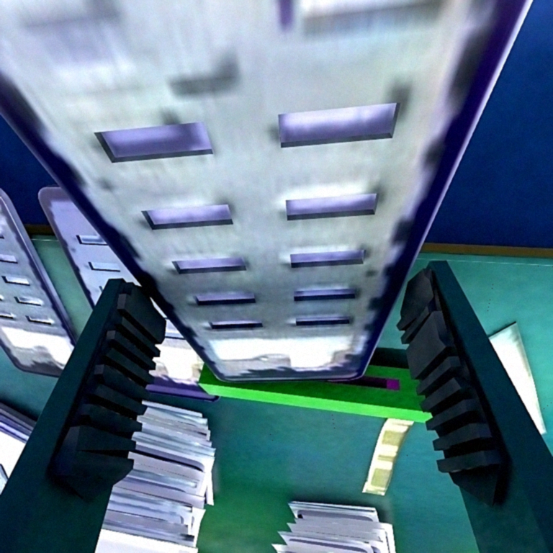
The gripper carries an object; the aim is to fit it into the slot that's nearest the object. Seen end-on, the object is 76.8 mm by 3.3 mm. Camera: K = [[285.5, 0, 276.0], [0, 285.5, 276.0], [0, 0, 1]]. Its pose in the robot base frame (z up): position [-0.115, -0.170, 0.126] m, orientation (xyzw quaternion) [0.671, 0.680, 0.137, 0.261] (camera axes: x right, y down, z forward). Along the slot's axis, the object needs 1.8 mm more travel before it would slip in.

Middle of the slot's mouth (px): [312, 375]
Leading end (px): [289, 378]
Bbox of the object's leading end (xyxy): [229, 374, 352, 383]
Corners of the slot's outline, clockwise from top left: [245, 363], [386, 378], [386, 388], [243, 371]
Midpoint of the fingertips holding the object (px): [274, 296]
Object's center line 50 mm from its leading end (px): [282, 340]
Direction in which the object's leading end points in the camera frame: [0.09, 0.60, 0.79]
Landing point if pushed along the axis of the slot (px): [290, 379]

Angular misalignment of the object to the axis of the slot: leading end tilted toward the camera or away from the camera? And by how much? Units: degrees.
0°

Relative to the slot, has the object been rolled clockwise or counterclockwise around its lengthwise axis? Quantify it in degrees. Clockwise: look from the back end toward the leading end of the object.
Counterclockwise, 8°

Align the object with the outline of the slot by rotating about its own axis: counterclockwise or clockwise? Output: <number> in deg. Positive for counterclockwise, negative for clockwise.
-8

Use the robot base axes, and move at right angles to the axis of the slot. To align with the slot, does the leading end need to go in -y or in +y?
+y

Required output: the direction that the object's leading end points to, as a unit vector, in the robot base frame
[0.94, 0.00, -0.35]

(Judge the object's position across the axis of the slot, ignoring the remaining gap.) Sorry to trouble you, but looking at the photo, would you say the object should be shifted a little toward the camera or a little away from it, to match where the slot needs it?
away

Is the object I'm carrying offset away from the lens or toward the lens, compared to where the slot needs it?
It's offset toward the lens.

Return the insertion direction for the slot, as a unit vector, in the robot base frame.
[0.93, 0.00, -0.36]
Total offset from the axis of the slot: 12.9 mm
